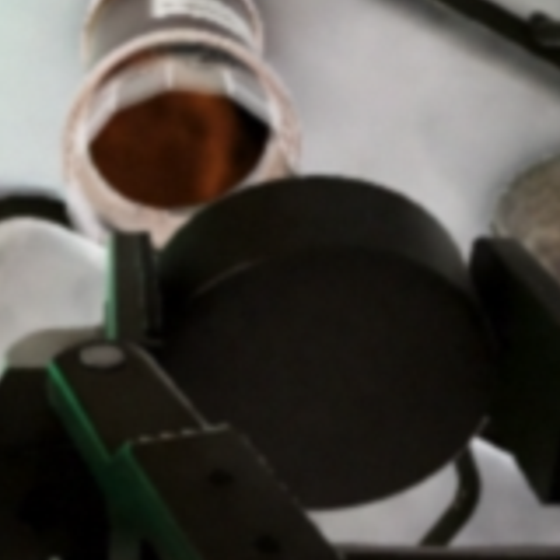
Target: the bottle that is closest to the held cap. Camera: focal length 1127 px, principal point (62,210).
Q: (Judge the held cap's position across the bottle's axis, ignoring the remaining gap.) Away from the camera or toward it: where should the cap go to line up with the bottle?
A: Toward it
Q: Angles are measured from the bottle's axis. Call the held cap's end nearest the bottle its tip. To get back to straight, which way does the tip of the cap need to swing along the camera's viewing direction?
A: Away from the camera
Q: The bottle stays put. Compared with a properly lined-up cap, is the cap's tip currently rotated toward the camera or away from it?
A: The tip is rotated 10° toward the camera.
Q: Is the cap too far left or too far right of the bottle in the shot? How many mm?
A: Right, 16 mm
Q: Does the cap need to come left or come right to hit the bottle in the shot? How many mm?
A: Left, 16 mm
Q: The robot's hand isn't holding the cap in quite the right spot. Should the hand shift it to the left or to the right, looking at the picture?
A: It should shift it to the left.
